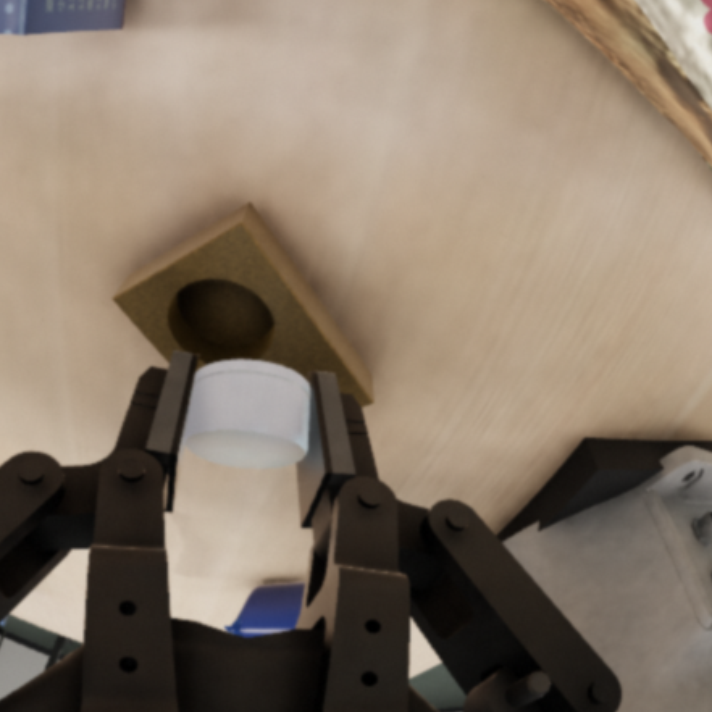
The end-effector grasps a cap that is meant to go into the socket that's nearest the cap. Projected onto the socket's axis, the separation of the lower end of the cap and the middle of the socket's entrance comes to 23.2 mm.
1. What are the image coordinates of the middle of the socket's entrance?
(220, 325)

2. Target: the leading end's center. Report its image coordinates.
(251, 387)

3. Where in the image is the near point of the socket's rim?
(230, 281)

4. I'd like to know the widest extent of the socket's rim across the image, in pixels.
109 px

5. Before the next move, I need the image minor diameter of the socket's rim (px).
85 px

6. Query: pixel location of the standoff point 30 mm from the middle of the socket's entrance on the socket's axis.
(196, 395)

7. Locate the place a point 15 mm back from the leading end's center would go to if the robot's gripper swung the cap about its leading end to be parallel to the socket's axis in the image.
(242, 430)

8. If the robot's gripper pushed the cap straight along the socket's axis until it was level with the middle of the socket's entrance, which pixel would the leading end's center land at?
(262, 333)

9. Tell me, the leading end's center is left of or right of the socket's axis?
right

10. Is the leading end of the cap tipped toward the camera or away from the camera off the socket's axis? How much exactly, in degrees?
toward, 18.9°

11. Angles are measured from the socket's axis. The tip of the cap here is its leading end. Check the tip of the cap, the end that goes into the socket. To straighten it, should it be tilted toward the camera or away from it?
Away from it

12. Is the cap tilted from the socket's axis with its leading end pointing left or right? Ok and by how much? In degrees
left, 6.7°
